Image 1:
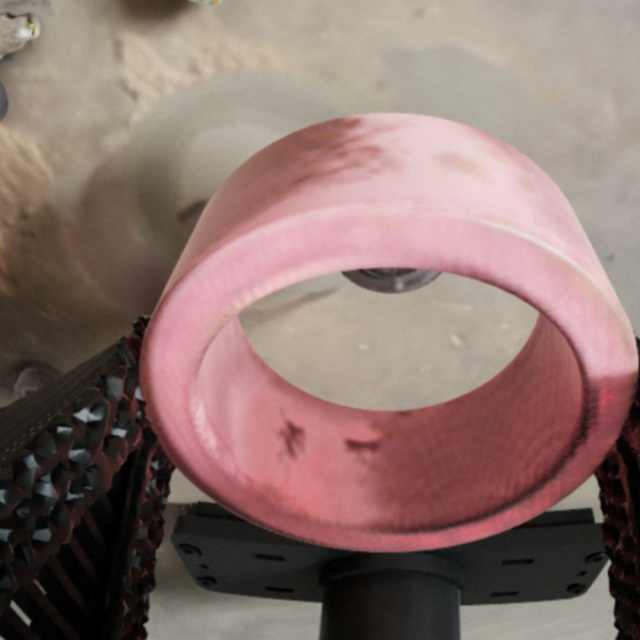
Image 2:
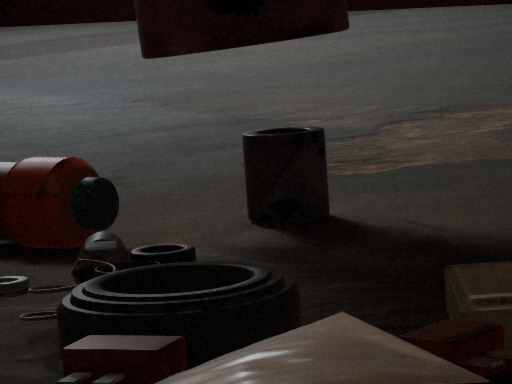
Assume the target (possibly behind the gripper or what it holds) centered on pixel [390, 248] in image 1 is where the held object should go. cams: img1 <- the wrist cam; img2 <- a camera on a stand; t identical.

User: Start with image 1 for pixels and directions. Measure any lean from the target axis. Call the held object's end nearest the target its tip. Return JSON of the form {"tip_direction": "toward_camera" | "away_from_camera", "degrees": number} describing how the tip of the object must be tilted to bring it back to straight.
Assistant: {"tip_direction": "toward_camera", "degrees": 4}
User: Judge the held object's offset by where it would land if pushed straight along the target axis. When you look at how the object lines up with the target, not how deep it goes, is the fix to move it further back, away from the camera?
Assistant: Yes
